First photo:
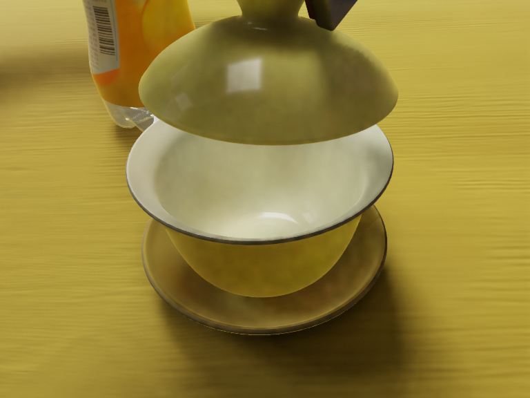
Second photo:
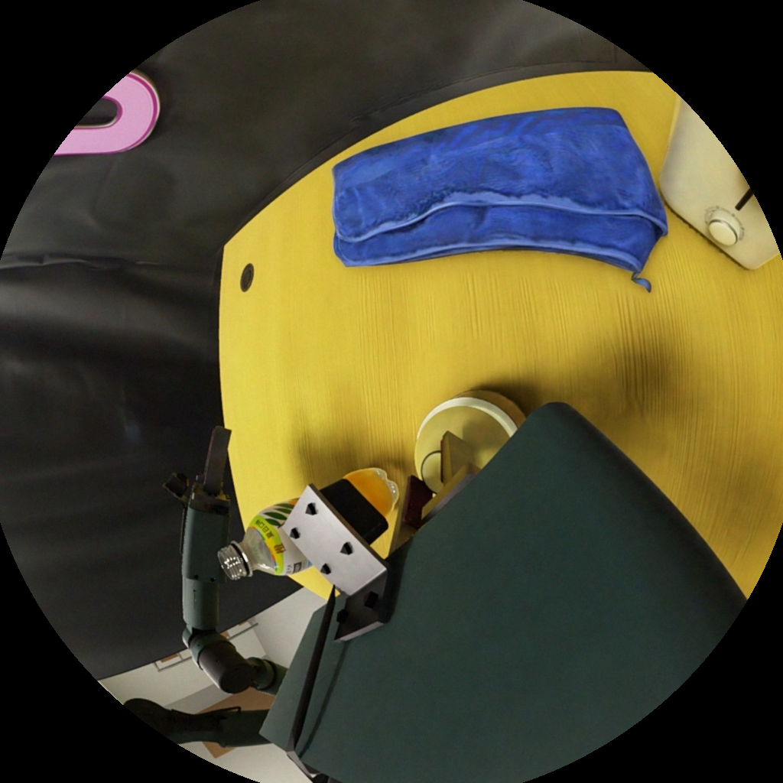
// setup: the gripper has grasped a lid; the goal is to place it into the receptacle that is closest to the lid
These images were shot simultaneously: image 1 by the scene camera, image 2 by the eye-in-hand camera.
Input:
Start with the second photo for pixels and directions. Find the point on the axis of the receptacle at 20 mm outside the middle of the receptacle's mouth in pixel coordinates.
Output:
(457, 463)
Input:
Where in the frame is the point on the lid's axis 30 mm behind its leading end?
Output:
(441, 473)
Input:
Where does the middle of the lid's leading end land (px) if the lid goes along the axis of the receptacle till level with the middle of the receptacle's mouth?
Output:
(474, 450)
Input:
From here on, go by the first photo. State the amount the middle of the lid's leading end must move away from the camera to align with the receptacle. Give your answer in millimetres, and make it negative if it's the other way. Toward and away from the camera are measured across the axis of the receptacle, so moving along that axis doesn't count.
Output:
6.5
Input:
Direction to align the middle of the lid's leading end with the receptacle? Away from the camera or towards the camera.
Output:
away
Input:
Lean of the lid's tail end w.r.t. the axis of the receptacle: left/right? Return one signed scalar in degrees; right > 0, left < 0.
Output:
3
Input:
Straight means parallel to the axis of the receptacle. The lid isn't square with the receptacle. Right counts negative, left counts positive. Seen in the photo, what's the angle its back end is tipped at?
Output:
-3°
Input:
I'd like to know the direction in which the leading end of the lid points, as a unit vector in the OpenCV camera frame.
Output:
[-0.02, 0.81, 0.59]
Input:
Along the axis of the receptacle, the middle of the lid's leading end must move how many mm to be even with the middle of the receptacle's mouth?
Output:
27.2 mm
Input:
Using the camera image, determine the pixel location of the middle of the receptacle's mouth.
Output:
(259, 149)
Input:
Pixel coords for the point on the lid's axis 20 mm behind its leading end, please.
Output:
(270, 13)
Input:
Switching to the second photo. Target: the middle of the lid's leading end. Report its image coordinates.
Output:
(462, 461)
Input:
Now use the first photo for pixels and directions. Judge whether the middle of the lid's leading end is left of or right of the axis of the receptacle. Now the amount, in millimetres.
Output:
right, 3.9 mm
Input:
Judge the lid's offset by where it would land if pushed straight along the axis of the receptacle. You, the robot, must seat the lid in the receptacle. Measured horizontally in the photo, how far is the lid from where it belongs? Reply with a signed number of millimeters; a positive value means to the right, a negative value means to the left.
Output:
+3.9 mm
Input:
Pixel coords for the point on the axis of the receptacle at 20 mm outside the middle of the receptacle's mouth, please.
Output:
(256, 96)
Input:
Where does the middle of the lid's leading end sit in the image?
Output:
(268, 84)
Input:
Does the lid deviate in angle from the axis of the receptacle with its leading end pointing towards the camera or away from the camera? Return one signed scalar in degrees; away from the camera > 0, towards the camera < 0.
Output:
-4
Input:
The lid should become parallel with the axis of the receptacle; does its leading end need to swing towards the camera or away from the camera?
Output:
away
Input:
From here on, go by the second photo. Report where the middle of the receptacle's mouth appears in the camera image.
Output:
(467, 455)
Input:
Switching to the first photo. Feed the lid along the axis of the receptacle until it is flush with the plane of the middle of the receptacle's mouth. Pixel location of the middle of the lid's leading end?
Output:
(271, 159)
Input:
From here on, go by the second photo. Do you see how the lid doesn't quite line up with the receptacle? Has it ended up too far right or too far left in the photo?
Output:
It's ended up too far right.
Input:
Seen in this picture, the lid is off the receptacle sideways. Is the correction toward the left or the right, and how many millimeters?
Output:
Toward the left, 6.0 mm
